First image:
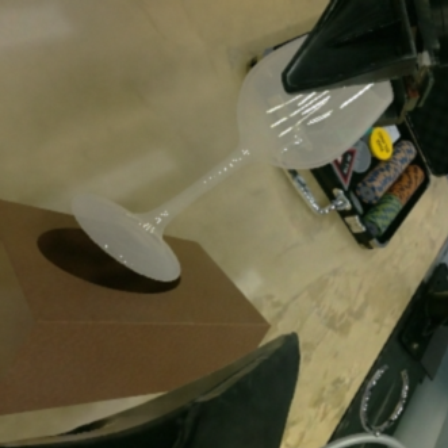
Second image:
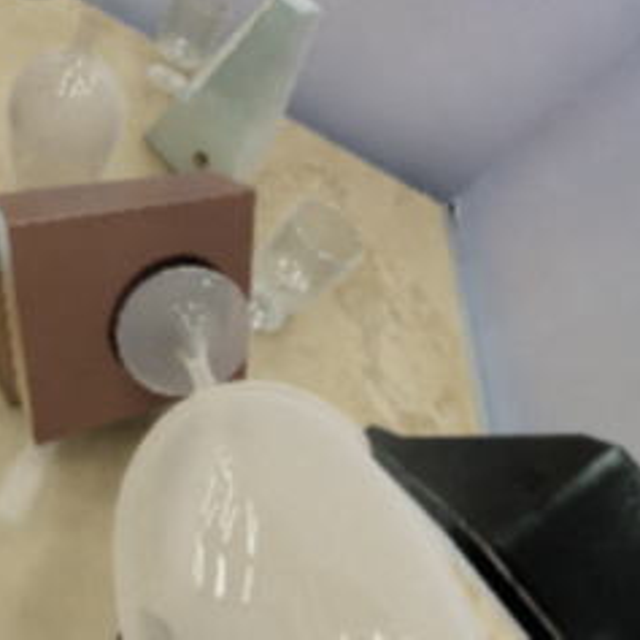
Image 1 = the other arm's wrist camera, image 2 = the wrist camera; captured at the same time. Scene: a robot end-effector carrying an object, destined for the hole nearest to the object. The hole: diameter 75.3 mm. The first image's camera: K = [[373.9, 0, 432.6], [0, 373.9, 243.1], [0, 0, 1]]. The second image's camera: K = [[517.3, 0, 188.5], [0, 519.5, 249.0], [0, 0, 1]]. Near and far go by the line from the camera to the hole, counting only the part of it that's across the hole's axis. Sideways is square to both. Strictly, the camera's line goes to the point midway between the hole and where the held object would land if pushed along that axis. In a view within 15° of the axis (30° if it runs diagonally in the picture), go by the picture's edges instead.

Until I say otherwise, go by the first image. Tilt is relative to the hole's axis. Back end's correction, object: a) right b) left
b

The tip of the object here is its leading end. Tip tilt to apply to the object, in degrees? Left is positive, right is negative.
-20°
